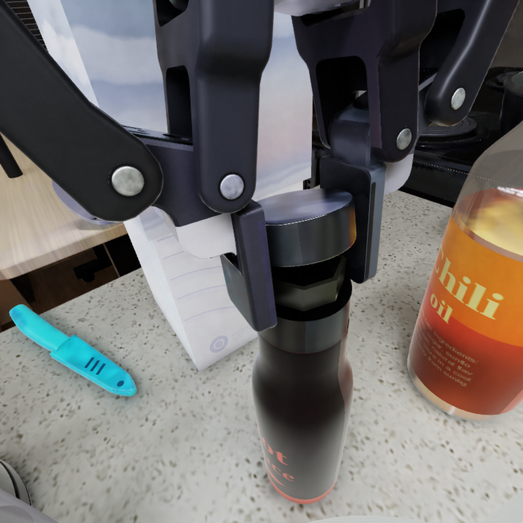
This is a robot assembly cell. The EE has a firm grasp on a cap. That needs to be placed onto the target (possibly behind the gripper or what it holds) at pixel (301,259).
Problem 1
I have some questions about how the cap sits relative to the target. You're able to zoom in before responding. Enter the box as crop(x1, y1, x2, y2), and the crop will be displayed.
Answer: crop(200, 140, 380, 320)
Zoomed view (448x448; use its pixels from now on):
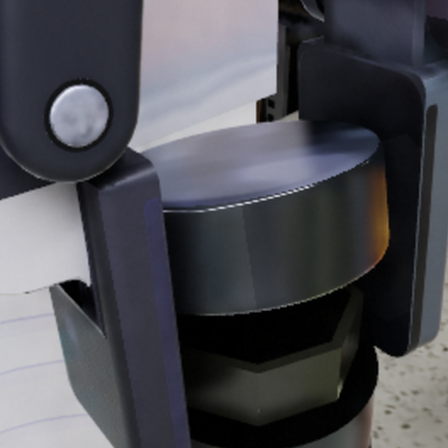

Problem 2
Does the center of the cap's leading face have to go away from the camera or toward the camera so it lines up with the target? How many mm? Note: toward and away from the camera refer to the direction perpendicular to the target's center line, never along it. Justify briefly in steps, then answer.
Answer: Lower end at (248, 256), target at (252, 298)
Gap along the axis ≈ 6.5 mm
Pushed straight on, it lands at (248, 299)
Its miss has a component of 1.5 px toward the camera
Scale that way ≈ 4.94 px/mm
Offset = 1.5 / 4.94 = 0.3 mm
Final answer: 0.3 mm away

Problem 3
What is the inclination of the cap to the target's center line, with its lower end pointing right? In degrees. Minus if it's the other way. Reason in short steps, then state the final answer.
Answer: Lower end at (248, 256)
10 mm back along its center line: (236, 176)
If it were straight, that would be at (248, 183)
The difference has a component of 11.6 px left
At about 8.89 px/mm, that's 11.6 / 8.89 = 1.3 mm
Its top leans asin(1.3 / 10) = 7° that way, so its lower end points right
Final answer: 7

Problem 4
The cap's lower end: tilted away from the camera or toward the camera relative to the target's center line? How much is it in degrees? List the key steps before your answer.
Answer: If it were straight, the cap would be seen about 55° from end-on
It's seen about 68° from end-on
Its top leans 68 - 55 = 13° away from the camera, so its lower end points toward the camera
Final answer: 13 degrees toward

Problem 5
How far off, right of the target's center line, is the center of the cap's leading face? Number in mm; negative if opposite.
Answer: -0.4
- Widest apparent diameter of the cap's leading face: 277 px
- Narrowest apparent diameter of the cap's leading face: 102 px
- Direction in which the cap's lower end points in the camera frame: [0.18, 0.90, 0.40]
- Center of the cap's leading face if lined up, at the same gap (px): (252, 255)
